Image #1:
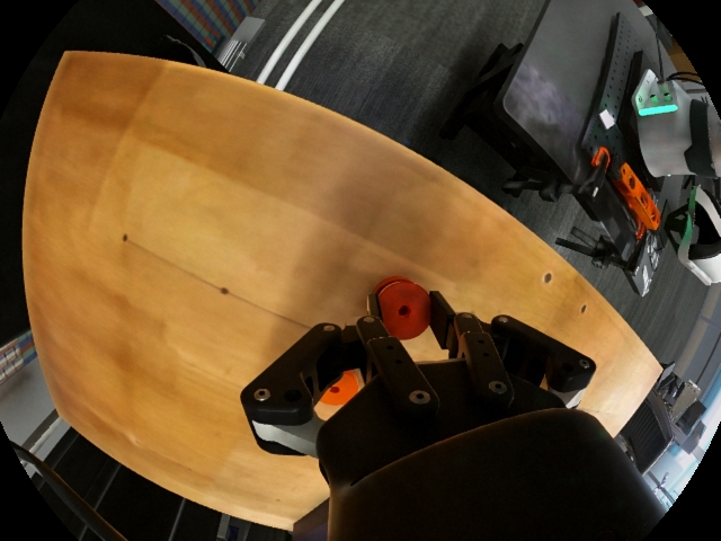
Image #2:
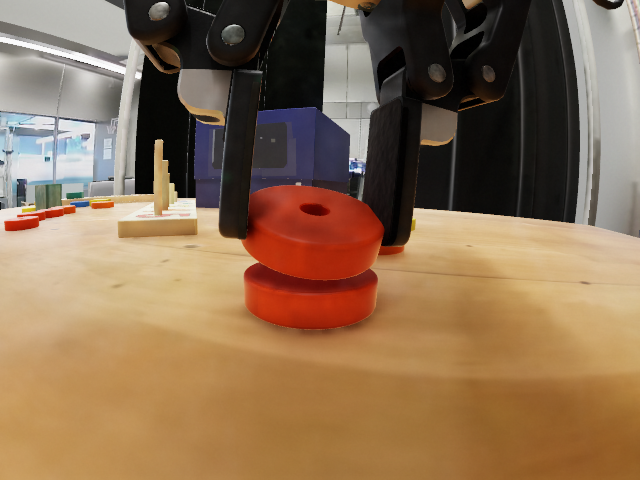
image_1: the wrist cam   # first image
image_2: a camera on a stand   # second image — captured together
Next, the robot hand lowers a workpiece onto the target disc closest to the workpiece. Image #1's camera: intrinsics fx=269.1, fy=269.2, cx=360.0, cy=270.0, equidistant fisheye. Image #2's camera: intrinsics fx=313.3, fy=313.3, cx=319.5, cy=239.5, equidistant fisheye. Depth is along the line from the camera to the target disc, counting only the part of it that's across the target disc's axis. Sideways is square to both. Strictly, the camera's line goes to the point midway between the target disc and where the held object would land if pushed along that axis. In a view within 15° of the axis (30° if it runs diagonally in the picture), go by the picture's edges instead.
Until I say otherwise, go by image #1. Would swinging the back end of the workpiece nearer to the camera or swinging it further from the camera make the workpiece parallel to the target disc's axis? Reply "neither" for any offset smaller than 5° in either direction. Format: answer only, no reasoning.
further

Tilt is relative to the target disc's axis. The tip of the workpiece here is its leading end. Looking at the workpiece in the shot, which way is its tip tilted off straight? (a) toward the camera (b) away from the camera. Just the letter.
b
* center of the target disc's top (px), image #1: [398, 305]
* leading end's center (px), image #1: [402, 309]
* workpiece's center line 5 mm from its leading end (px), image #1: [403, 310]
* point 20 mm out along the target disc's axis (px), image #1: [404, 318]
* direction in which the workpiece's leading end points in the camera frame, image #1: [-0.02, 0.03, 1.00]
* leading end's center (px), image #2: [309, 240]
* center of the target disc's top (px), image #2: [310, 271]
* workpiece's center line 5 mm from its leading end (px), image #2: [312, 223]
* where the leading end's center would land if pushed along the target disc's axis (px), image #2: [308, 271]
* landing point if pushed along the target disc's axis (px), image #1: [399, 304]
